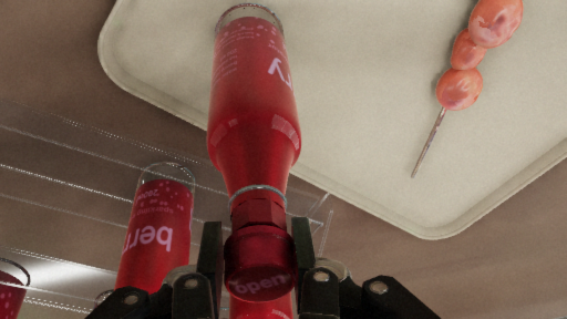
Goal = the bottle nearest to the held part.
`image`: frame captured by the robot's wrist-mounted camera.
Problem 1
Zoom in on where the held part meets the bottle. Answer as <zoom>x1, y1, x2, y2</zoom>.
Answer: <zoom>190, 190, 310, 310</zoom>
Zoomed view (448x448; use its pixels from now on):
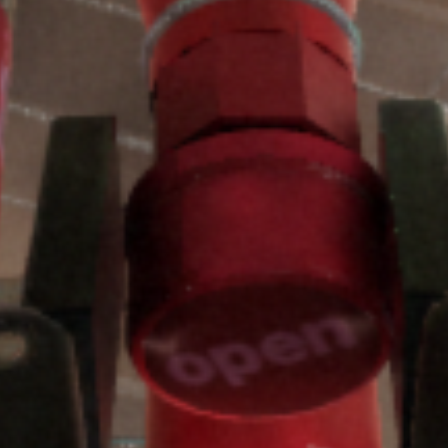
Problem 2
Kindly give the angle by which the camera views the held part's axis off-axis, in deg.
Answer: 53°
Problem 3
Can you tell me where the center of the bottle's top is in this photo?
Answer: (257, 184)
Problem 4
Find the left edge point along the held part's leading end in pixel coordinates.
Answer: (124, 222)
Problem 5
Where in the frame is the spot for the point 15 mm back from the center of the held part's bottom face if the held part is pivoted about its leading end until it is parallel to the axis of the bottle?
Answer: (264, 331)
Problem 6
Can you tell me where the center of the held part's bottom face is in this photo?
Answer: (258, 216)
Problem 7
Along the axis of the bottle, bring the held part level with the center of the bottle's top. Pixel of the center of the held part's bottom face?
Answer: (257, 195)
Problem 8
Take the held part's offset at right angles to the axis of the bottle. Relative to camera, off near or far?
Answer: Far
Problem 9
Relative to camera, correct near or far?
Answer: Near
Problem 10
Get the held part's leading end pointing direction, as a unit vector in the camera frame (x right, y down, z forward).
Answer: [-0.06, -0.67, 0.74]
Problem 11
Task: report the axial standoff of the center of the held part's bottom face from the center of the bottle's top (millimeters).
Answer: 3 mm
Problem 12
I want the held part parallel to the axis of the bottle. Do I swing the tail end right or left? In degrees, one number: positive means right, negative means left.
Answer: 1
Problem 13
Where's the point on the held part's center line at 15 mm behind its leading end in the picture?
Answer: (262, 333)
